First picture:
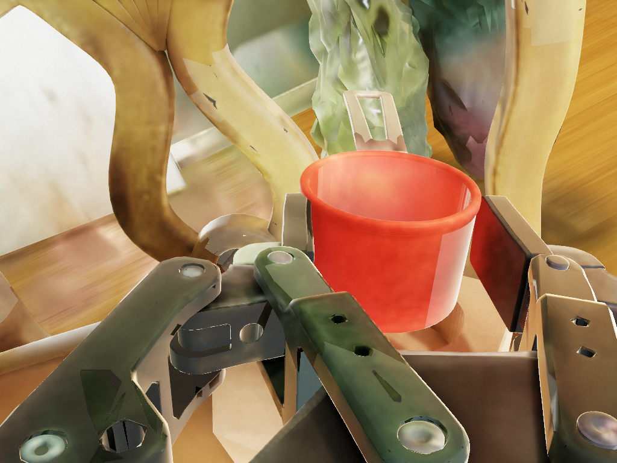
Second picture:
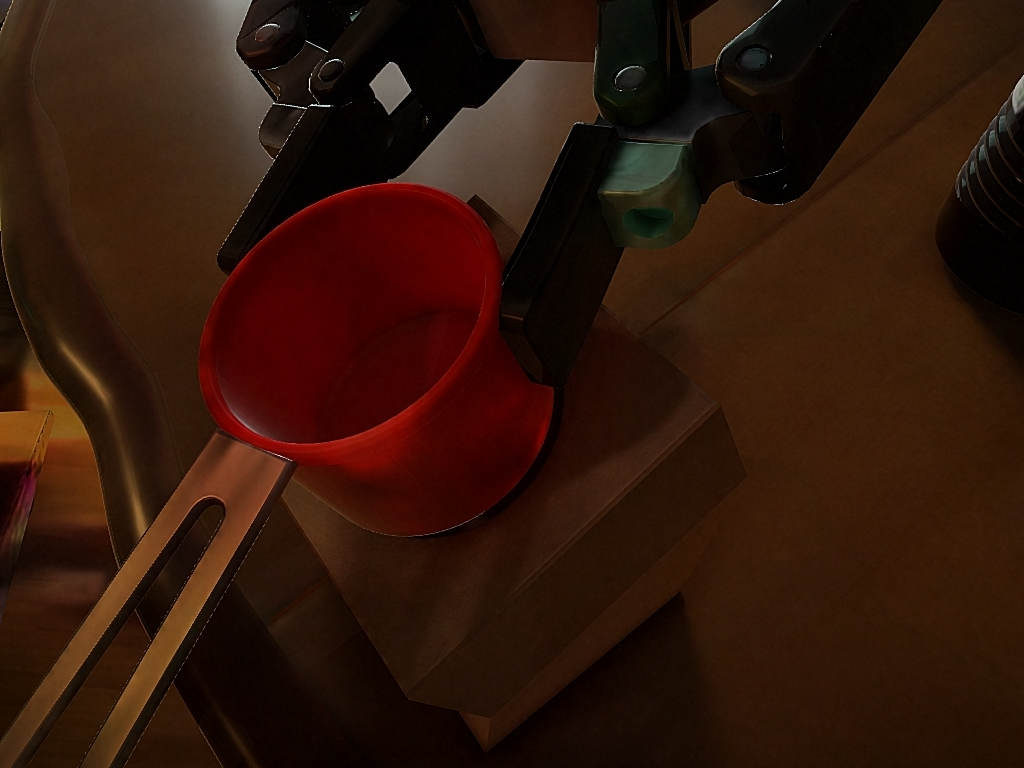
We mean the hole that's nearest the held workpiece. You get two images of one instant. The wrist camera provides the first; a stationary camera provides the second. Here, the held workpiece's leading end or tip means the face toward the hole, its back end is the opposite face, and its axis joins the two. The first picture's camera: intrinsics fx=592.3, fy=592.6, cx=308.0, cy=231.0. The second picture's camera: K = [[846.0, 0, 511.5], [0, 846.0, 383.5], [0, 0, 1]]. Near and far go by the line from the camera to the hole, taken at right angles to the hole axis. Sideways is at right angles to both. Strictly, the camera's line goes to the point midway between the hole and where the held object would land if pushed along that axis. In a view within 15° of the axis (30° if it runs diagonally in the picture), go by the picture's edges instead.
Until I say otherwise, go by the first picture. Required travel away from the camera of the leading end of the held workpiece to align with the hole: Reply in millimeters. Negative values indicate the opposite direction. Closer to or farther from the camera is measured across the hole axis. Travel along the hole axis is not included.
-2.2
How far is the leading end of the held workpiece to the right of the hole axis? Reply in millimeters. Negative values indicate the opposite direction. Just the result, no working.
-2.4
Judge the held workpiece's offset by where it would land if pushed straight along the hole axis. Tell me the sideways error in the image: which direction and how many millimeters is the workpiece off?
Left, 2.4 mm
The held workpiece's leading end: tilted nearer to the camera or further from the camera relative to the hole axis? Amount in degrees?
6 deg further
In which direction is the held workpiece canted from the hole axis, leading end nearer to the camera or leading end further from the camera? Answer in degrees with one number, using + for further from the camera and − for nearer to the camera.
+6
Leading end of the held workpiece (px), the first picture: x=377, y=285
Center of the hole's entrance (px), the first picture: x=382, y=306
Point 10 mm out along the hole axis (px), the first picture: x=386, y=278
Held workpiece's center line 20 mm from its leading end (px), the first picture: x=384, y=229
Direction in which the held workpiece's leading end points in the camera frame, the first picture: [-0.04, 0.87, 0.48]
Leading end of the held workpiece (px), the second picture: x=429, y=414
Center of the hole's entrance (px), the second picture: x=440, y=411
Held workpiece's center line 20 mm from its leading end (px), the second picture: x=384, y=359
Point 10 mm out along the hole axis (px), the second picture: x=418, y=391
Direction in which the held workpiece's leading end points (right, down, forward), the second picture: [0.30, 0.50, 0.81]
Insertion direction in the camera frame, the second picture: [0.35, 0.42, 0.84]
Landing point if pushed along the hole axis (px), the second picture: x=443, y=426
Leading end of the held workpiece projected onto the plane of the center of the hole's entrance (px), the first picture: x=375, y=302
